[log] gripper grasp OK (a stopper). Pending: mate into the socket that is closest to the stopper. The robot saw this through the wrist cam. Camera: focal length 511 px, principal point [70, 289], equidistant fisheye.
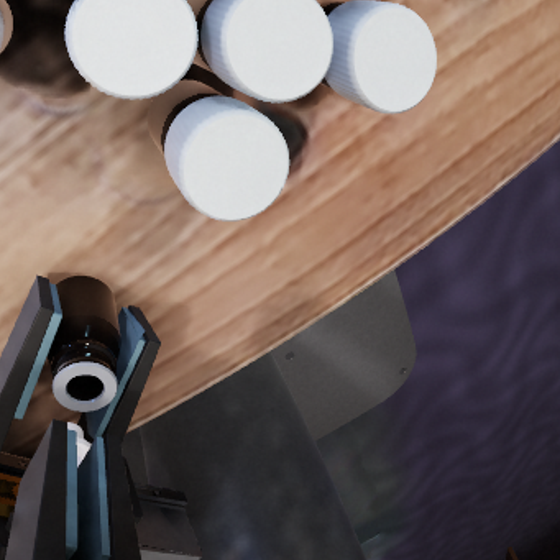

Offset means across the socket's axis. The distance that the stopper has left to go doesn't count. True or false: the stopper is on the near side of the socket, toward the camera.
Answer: False
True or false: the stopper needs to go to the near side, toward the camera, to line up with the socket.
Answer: True
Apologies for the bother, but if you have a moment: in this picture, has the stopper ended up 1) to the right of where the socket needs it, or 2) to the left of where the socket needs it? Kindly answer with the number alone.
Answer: 2
